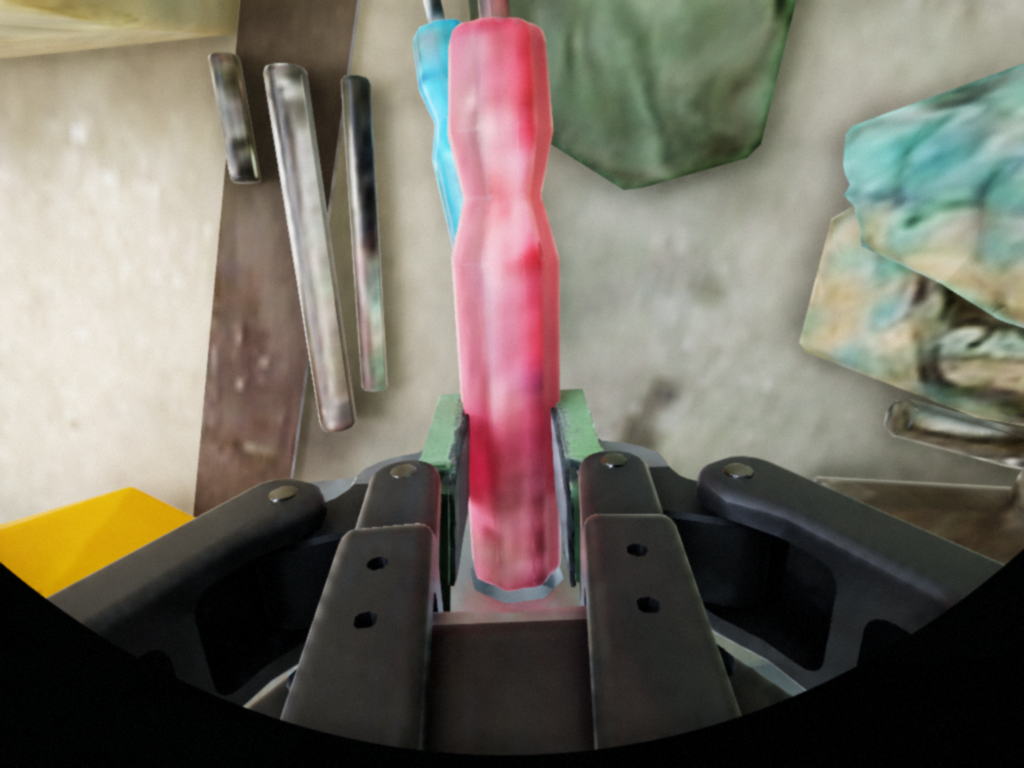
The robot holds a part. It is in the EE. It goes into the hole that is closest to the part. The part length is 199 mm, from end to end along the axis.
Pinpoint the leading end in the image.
(516, 566)
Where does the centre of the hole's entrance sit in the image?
(516, 573)
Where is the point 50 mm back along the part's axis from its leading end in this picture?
(507, 389)
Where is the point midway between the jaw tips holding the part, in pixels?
(511, 434)
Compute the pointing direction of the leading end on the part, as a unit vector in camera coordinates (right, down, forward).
[0.04, 0.94, 0.33]
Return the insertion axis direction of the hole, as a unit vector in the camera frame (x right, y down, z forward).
[0.02, 0.97, 0.26]
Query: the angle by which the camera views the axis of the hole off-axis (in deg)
56 degrees
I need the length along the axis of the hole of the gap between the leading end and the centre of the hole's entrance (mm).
3.1 mm
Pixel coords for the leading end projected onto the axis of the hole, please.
(516, 562)
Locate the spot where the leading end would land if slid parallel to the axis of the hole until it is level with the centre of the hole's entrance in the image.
(516, 576)
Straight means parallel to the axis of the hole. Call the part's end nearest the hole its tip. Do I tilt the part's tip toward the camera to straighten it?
Yes.
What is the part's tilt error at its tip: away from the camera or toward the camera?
The tip is off by 4° away from the camera.
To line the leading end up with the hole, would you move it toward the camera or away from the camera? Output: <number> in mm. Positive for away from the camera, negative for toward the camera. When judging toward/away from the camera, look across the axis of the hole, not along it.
1.6
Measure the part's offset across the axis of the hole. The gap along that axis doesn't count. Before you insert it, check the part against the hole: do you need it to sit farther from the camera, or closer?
Farther
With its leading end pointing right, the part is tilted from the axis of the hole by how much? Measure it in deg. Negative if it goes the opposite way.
1
